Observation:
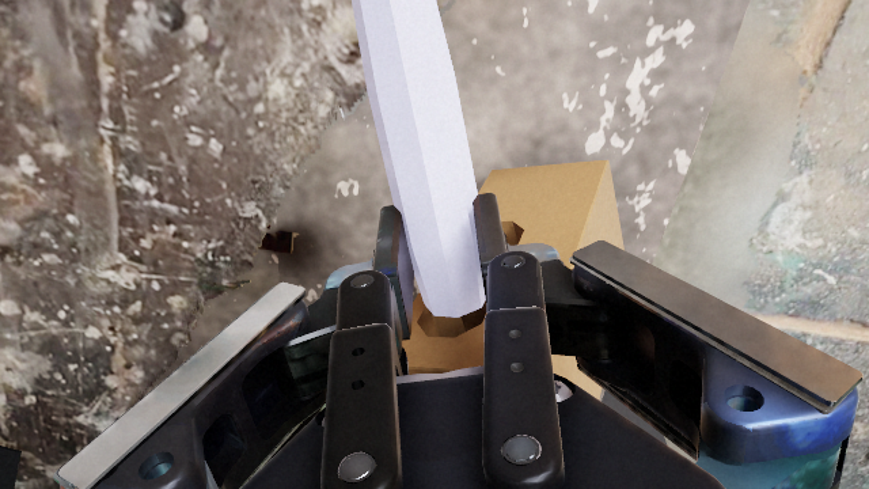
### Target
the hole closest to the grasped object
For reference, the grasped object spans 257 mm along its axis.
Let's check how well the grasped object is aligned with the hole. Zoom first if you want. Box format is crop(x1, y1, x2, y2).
crop(220, 59, 650, 489)
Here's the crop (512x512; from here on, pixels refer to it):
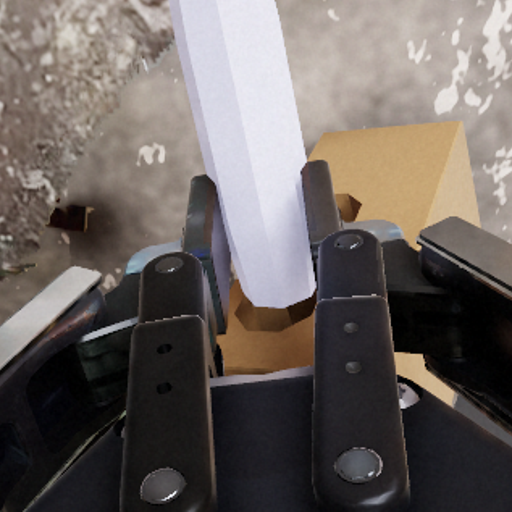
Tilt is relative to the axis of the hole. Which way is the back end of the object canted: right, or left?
It's canted right.
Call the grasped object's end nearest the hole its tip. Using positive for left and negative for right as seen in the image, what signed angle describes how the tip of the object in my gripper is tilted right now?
5.8°
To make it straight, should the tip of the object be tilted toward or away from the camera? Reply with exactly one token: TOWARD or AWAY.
AWAY
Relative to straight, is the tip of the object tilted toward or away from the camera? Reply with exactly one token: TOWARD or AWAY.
TOWARD
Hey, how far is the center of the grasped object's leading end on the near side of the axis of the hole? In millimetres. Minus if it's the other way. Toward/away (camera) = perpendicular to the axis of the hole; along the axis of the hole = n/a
9
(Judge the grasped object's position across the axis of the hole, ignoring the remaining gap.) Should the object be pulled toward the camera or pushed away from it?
pushed
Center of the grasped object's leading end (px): (281, 285)
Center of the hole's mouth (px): (277, 303)
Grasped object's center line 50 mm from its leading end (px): (242, 103)
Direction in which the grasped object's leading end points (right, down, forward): [0.19, 0.86, 0.46]
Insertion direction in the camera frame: [0.28, 0.82, 0.50]
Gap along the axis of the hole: 11 mm
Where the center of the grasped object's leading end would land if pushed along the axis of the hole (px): (293, 319)
